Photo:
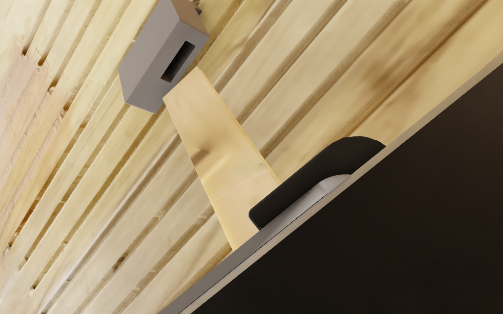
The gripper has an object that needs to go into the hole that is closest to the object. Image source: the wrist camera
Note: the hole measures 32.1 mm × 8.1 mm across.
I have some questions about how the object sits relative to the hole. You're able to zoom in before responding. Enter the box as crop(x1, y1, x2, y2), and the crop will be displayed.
crop(30, 0, 300, 270)
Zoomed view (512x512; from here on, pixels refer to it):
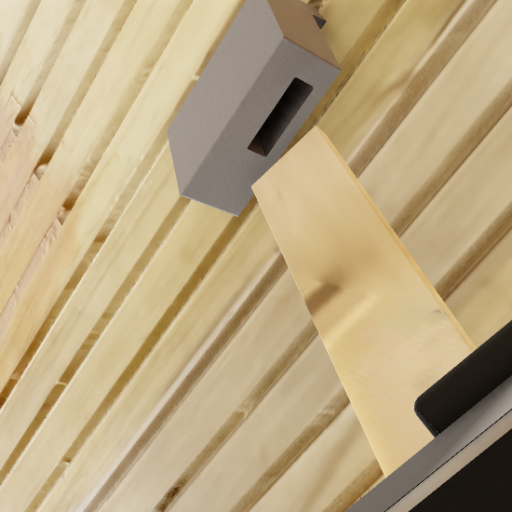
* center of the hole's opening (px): x=280, y=118
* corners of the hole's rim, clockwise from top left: x=295, y=76, x=314, y=87, x=265, y=157, x=246, y=148
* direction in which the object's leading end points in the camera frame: [-0.38, -0.58, 0.72]
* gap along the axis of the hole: 0.024 m
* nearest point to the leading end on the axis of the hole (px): x=295, y=157
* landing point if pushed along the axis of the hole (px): x=273, y=122
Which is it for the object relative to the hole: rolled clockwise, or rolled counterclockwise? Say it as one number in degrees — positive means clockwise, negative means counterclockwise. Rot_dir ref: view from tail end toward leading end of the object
15
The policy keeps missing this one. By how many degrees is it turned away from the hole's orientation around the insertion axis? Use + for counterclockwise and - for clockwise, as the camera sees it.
-15°
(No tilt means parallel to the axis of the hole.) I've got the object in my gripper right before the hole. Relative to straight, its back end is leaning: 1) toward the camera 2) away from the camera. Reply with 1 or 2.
1
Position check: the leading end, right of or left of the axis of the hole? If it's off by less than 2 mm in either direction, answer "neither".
left
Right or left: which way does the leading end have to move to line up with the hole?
right
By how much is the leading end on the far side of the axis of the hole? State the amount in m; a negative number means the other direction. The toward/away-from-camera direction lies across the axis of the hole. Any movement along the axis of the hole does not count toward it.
0.001
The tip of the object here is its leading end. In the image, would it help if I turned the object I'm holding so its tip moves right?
Yes
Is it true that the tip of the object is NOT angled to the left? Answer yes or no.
no
